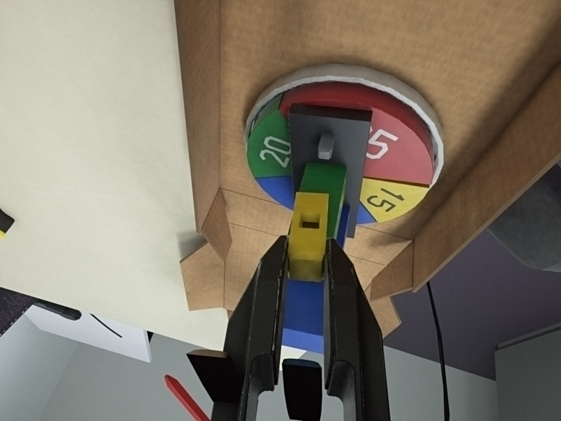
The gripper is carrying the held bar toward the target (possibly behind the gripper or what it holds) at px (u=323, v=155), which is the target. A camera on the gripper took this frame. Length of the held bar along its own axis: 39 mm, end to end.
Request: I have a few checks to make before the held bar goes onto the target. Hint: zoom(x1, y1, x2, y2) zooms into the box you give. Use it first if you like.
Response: zoom(230, 130, 390, 290)
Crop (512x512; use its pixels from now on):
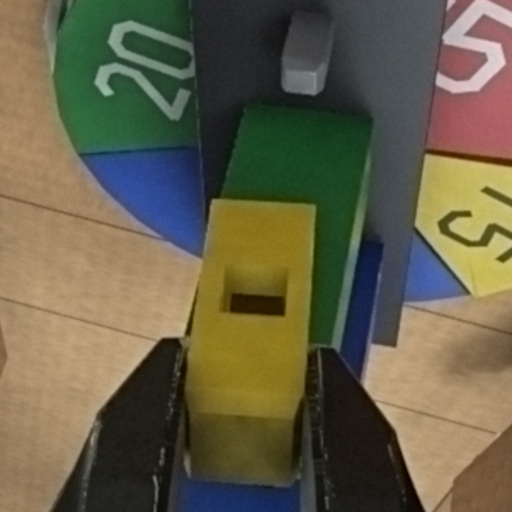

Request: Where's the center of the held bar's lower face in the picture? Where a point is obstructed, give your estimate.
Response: [262, 240]

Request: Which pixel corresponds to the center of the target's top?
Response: [300, 82]

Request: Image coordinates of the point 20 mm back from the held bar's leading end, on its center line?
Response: [252, 339]

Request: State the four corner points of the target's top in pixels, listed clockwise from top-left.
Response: [281, 67], [319, 71], [318, 98], [281, 93]

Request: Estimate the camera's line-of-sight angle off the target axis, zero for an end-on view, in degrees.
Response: 47

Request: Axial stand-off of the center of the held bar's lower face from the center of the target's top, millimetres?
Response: 30.8 mm

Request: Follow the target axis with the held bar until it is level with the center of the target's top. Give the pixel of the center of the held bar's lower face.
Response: [300, 80]

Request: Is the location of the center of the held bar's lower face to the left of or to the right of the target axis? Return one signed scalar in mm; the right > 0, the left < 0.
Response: -0.1

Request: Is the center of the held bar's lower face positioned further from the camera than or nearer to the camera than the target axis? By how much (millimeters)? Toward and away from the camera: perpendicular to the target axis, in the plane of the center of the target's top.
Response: 0.5 mm nearer

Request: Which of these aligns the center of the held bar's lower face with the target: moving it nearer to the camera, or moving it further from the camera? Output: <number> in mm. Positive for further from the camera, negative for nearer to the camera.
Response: 0.5

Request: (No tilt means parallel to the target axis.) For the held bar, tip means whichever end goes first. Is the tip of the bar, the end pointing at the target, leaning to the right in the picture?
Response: No

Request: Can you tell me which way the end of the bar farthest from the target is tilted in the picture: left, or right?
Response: Right

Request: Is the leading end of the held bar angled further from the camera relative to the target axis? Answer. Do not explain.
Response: Yes

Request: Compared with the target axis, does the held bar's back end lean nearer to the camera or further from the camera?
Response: Nearer

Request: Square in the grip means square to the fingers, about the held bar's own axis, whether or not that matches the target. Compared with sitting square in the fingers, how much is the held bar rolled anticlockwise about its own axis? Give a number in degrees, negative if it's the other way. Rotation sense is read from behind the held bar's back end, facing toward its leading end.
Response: 1
